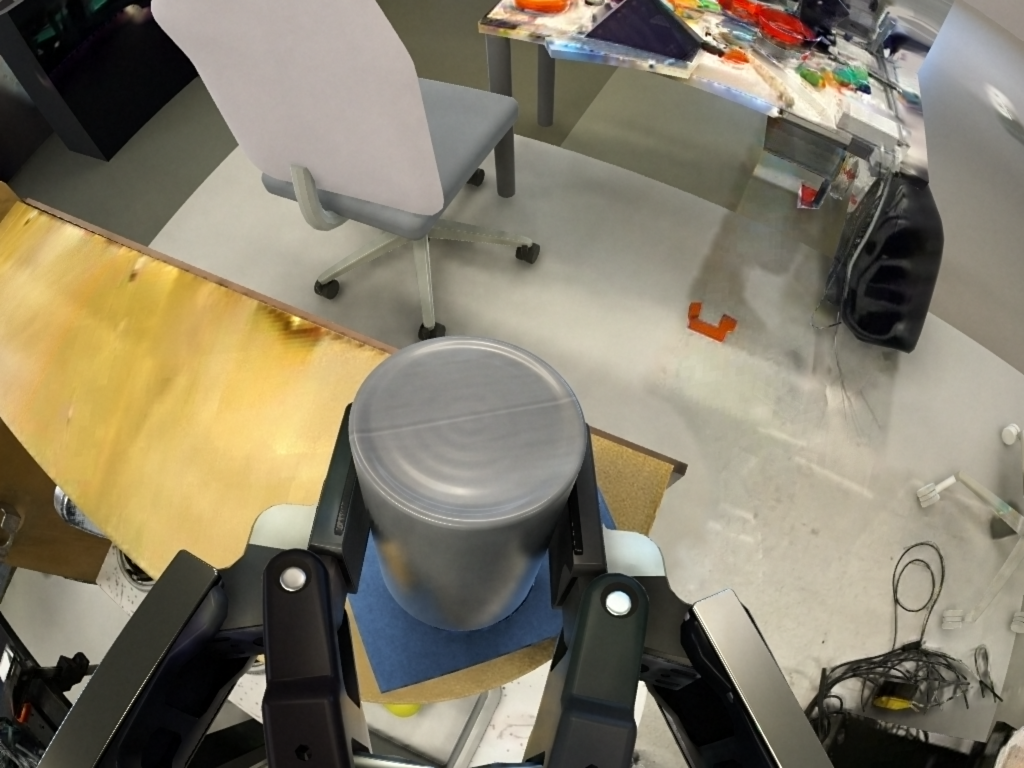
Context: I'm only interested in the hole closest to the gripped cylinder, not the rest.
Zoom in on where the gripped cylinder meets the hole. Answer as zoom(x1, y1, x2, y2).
zoom(300, 400, 620, 720)
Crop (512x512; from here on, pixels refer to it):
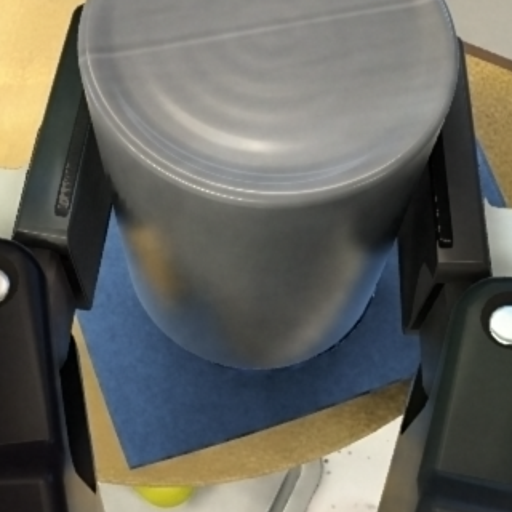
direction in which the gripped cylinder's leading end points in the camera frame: [-0.13, 0.67, 0.73]
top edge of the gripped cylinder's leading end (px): (254, 142)

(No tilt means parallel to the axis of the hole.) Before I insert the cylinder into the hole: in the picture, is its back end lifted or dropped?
Lifted
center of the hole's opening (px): (258, 253)
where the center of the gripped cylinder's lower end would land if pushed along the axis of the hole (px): (259, 254)
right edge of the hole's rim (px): (381, 253)
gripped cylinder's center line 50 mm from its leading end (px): (269, 90)

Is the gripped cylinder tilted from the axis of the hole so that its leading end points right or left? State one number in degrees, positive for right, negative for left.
-9

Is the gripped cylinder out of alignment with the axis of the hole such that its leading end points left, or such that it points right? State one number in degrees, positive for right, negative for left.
-9
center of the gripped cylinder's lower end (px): (252, 250)
